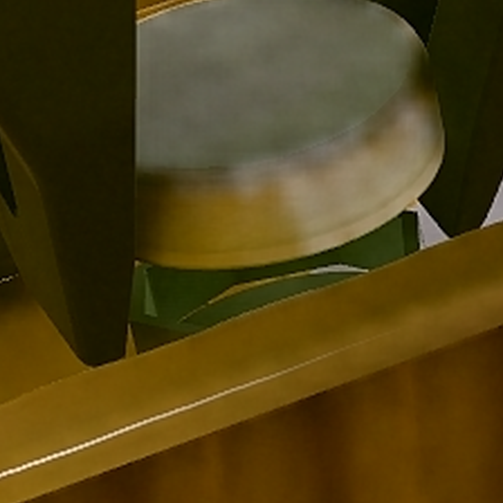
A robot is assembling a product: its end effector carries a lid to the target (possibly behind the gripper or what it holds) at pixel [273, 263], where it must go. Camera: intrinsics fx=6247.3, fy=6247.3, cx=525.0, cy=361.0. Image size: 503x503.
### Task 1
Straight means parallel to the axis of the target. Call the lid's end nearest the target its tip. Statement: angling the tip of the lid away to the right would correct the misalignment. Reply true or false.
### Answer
true

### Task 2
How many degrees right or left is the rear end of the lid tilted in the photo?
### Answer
2.7° right.

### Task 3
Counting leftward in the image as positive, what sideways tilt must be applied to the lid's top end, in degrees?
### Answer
2.7°

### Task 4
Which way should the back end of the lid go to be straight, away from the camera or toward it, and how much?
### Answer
Away from the camera, 8.2 degrees.

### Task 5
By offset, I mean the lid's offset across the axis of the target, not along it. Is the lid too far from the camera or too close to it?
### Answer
Too close to the camera, by 2.2 mm.

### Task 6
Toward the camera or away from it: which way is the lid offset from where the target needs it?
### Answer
Toward
